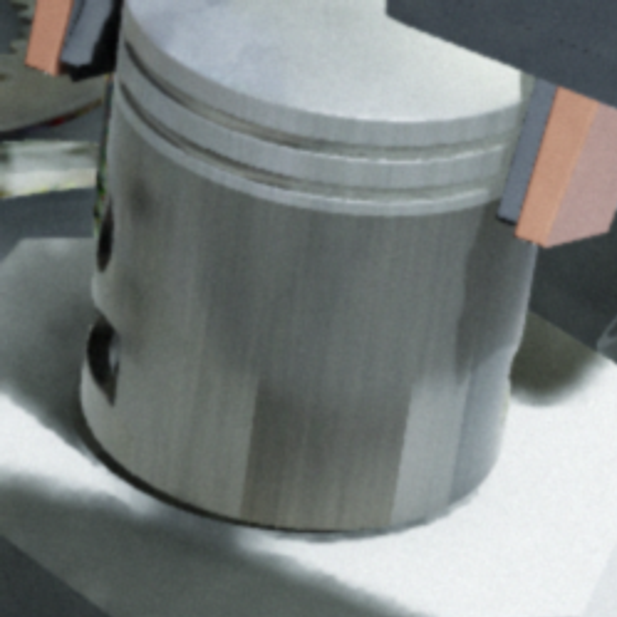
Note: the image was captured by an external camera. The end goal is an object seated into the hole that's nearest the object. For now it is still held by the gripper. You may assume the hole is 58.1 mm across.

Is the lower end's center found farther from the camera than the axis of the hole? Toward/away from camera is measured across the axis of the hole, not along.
no

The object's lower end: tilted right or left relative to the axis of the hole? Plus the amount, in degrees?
left, 1.3°

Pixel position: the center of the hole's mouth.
[284, 412]

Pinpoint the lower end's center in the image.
[293, 411]

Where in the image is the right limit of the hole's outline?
[497, 436]

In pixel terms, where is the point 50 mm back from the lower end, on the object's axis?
[340, 83]

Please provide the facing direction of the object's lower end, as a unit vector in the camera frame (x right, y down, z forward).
[-0.17, 0.85, 0.50]

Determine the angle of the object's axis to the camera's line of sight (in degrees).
58.0°

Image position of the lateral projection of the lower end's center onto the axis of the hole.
[286, 398]

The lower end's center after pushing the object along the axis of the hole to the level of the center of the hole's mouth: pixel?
[291, 426]
